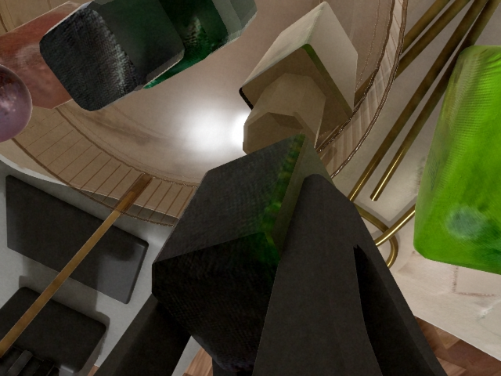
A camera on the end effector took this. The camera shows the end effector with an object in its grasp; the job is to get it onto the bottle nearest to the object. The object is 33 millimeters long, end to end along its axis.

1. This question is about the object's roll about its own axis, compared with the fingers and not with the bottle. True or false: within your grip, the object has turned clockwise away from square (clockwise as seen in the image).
True
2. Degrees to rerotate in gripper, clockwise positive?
-8°
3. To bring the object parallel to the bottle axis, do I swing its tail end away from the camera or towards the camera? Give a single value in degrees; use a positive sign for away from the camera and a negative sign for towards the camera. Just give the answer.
-1
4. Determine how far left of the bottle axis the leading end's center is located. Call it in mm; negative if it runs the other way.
-7
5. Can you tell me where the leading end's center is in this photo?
[282, 205]
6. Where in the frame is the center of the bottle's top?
[278, 143]
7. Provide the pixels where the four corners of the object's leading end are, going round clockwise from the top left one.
[202, 173], [304, 130], [363, 237], [265, 261]
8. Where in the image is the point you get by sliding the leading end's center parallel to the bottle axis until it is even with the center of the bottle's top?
[300, 146]
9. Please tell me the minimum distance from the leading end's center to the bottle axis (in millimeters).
7
